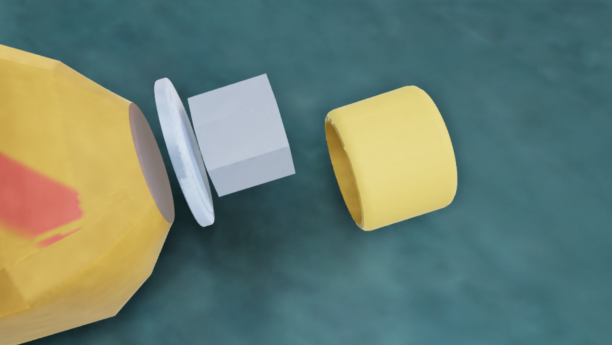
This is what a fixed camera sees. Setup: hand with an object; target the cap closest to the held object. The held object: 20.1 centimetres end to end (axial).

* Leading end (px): [279, 124]
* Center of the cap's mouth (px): [343, 173]
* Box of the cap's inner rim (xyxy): [325, 120, 362, 225]
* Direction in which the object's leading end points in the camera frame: [0.96, -0.29, -0.04]
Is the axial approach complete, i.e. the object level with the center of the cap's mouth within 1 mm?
No
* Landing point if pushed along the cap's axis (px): [326, 109]
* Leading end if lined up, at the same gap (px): [298, 187]
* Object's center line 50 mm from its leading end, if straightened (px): [69, 192]
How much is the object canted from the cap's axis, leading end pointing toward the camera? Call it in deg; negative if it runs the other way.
+1
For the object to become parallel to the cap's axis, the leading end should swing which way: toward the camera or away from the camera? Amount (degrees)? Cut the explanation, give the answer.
Away, 1°
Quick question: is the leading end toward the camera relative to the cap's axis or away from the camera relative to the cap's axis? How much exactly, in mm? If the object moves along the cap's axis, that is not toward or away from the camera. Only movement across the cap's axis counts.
Toward, 3.3 mm
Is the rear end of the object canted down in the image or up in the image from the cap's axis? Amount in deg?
Up, 1°
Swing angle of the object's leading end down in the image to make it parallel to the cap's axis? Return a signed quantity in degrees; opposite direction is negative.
-1
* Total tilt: 1°
